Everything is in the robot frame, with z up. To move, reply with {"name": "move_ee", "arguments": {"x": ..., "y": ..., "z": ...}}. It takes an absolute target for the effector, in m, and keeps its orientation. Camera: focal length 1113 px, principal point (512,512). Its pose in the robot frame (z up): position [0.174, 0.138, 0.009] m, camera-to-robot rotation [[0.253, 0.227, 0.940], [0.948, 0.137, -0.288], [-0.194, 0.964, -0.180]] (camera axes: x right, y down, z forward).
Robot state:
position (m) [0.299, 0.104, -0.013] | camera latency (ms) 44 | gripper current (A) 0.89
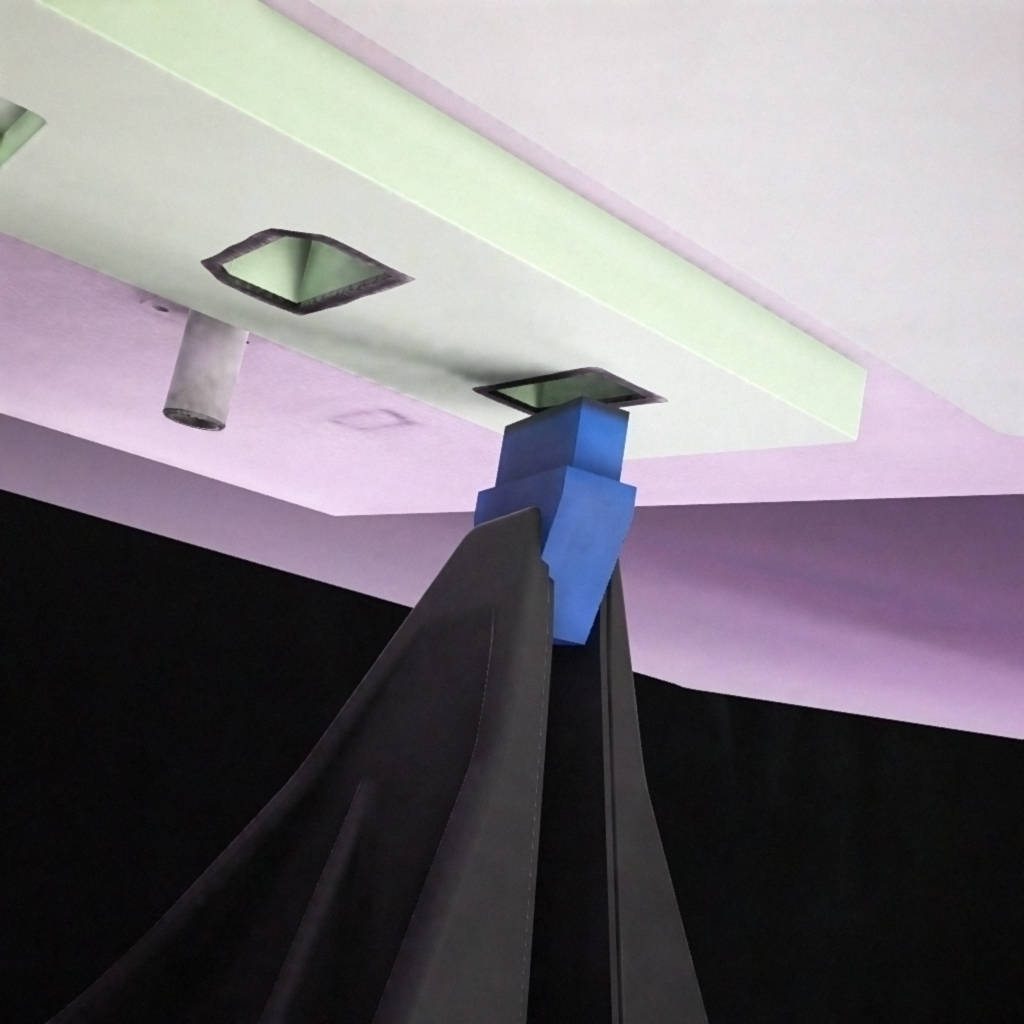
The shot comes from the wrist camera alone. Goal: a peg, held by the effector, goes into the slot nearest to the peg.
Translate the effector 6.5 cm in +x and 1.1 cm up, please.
{"name": "move_ee", "arguments": {"x": 0.364, "y": 0.104, "z": -0.002}}
